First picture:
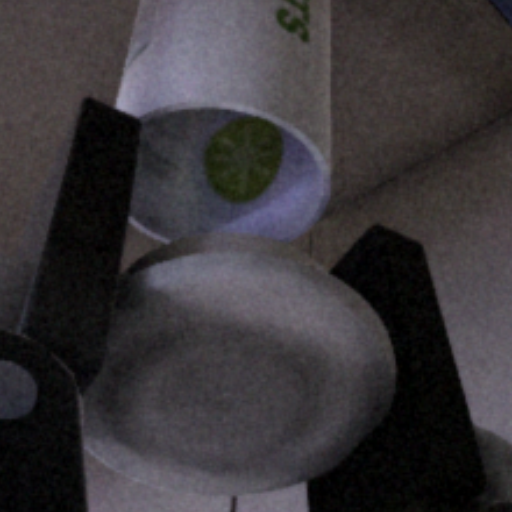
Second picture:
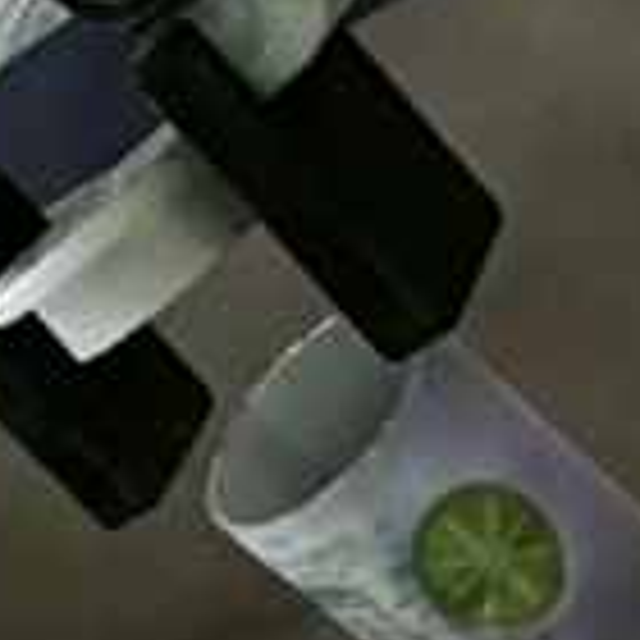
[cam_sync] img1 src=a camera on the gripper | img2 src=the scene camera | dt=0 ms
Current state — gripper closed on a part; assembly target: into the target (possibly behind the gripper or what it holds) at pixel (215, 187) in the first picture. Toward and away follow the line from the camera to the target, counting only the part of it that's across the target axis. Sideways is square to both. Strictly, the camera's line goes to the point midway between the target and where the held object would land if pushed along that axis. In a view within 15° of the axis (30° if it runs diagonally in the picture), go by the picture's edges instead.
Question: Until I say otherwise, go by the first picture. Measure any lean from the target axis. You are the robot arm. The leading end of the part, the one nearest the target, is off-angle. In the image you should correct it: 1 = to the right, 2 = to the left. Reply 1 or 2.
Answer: 1
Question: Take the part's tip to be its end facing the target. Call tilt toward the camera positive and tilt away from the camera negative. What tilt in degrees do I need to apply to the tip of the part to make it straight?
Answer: +16°
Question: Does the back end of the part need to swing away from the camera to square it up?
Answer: Yes
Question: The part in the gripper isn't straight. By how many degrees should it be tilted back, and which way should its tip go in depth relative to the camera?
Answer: 16°, tip toward the camera
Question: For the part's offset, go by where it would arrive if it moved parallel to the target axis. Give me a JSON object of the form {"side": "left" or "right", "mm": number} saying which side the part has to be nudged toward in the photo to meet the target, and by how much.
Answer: {"side": "left", "mm": 3}
